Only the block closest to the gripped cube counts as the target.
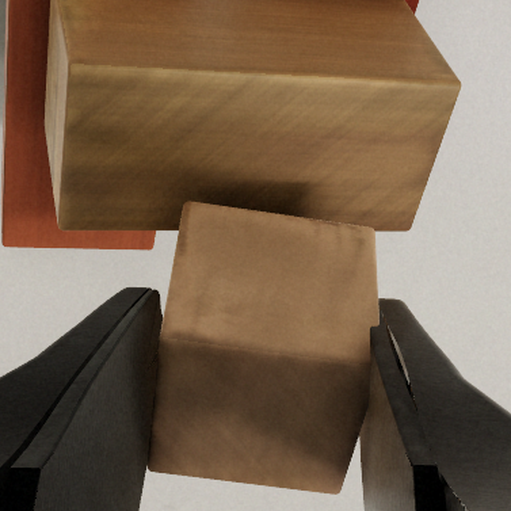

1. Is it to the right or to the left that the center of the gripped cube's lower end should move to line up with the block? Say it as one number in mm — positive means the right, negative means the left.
5.4
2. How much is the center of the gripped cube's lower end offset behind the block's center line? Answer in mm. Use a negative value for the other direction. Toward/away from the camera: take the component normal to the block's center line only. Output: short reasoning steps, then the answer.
Leading end at (267, 282), block at (260, 159)
Gap along the axis ≈ 6.9 mm
Pushed straight on, it lands at (258, 255)
Its miss has a component of 89.3 px away from the viewer
Scale that way ≈ 4.85 px/mm
Offset = 89.3 / 4.85 = 18.4 mm
Final answer: 18.4
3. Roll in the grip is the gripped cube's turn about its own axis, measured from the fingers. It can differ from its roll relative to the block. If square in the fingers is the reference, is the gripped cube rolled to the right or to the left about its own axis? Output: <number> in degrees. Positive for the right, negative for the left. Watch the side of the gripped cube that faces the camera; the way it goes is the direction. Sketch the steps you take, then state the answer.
Across its leading end, its midline runs from (176, 269) to (356, 295)
Square in the fingers, that would run from (176, 279) to (358, 285)
So it's rolled about 8° to the right
Final answer: 8
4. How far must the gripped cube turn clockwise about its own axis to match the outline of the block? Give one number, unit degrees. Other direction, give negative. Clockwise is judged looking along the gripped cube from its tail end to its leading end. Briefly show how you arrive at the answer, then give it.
Across its leading end, its midline runs from (176, 269) to (356, 295)
Matched to the block, that would run from (176, 266) to (355, 298)
So it's rolled about 3° anticlockwise
Final answer: 3
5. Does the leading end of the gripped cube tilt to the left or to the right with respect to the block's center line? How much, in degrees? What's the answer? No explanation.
15 degrees right
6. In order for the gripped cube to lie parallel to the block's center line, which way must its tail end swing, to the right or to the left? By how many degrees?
15 degrees right
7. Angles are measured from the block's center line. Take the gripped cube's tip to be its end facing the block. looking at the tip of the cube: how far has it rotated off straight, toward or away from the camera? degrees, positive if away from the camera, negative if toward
+5°
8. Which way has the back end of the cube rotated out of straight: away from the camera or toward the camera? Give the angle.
Toward the camera, 5°
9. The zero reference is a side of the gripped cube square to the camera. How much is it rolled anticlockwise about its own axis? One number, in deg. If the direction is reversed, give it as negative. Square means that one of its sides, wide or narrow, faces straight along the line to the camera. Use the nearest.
-5
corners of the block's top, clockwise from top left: (67, 60), (466, 84), (412, 236), (56, 233)
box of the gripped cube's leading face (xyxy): [169, 197, 376, 356]
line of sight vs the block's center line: 38 degrees
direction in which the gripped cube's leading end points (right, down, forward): [0.04, -0.68, 0.73]
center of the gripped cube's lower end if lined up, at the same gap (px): (270, 186)
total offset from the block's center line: 19.2 mm
